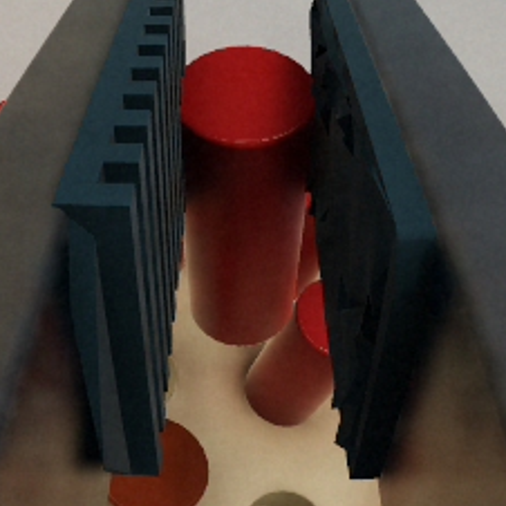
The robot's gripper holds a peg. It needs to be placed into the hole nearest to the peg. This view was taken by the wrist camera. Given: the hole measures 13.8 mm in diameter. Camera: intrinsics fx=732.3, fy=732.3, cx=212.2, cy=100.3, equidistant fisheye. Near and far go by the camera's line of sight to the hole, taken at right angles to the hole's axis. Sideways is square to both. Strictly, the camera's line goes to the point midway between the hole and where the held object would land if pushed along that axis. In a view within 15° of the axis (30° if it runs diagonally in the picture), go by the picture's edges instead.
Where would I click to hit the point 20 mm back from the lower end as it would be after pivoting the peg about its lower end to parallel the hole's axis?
(285, 219)
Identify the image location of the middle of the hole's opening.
(137, 372)
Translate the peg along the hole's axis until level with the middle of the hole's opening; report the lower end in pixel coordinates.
(193, 389)
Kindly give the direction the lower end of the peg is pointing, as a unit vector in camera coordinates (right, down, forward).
[0.02, 0.72, 0.69]
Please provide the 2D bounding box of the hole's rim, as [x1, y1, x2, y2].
[97, 337, 177, 409]
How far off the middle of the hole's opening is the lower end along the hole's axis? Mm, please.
32.2 mm
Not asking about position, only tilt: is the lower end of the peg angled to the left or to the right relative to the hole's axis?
Right
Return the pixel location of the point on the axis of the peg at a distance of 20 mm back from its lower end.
(242, 216)
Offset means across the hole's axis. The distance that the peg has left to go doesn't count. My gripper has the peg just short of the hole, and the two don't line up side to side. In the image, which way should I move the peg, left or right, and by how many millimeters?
Left, 10.0 mm
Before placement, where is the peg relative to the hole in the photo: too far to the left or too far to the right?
It's too far to the right.
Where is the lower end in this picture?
(241, 302)
